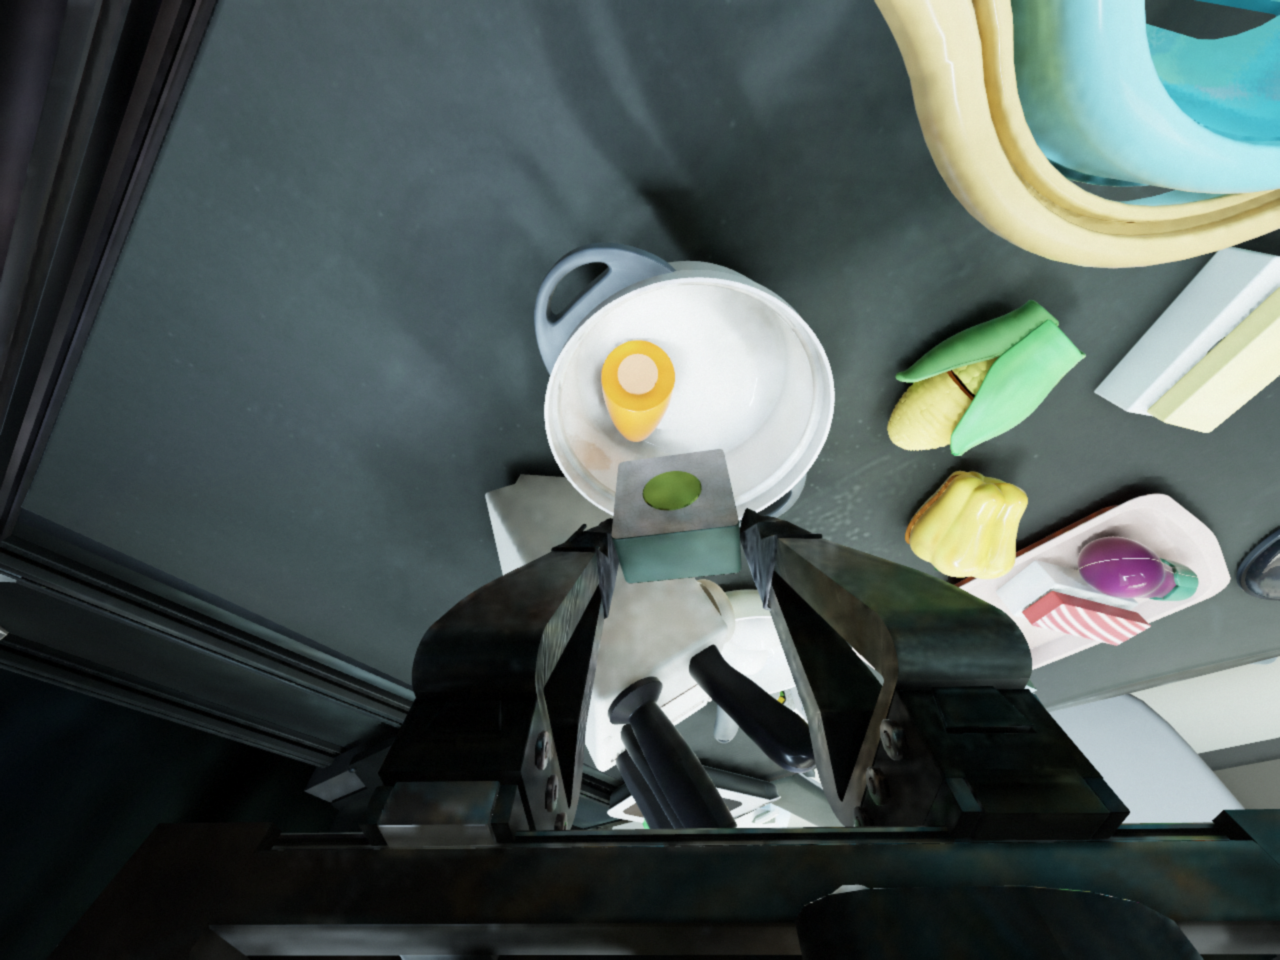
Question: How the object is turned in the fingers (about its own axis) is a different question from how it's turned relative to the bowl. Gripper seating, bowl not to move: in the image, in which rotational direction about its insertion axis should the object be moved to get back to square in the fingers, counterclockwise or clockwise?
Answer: Clockwise

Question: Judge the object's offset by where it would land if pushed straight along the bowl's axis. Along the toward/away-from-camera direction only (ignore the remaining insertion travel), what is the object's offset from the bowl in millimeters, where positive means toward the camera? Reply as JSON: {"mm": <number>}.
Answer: {"mm": -1.6}

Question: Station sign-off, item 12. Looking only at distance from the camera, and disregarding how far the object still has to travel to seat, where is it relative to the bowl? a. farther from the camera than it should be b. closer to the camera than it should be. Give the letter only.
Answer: a

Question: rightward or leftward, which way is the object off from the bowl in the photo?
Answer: leftward

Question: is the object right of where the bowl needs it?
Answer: no
